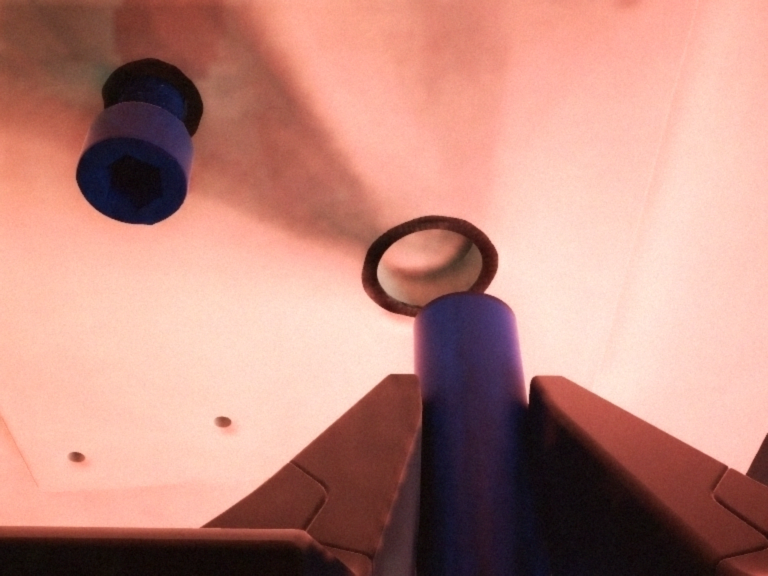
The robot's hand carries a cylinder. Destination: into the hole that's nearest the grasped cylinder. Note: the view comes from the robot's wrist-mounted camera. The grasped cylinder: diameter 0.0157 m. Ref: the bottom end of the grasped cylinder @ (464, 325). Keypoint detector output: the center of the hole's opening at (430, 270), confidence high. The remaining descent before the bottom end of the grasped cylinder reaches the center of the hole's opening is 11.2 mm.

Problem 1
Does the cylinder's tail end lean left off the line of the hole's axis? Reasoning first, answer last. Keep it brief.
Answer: Leading end at (464, 325)
30 mm back along its center line: (477, 500)
If it were straight, that would be at (501, 495)
The difference has a component of 23.9 px left
At about 7.95 px/mm, that's 23.9 / 7.95 = 3.0 mm
Its tail end leans asin(3.0 / 30) = 6° that way, so its leading end points right
=> Yes
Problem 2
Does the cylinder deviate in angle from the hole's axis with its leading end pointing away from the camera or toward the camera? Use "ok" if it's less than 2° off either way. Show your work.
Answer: Leading end at (464, 325)
30 mm back along its center line: (477, 500)
If it were straight, that would be at (501, 495)
The difference has a component of 1.7 px away from the camera
At about 4.28 px/mm, that's 1.7 / 4.28 = 0.4 mm
Its tail end leans asin(0.4 / 30) = 1° that way, so its leading end points toward the camera
=> ok
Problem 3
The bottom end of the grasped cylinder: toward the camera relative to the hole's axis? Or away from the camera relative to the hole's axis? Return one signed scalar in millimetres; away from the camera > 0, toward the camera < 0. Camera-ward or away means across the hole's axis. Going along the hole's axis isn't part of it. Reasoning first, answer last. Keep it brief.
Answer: Leading end at (464, 325), hole at (430, 270)
Gap along the axis ≈ 11.2 mm
Pushed straight in, it lands at (454, 275)
Its miss has a component of 9.8 px away from the camera
Scale that way ≈ 4.52 px/mm
Offset = 9.8 / 4.52 = 2.2 mm
=> 2.2
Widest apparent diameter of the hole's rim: 107 px
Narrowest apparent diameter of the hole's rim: 78 px
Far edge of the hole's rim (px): (437, 307)
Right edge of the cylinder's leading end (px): (516, 319)
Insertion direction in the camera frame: [-0.08, -0.68, 0.73]
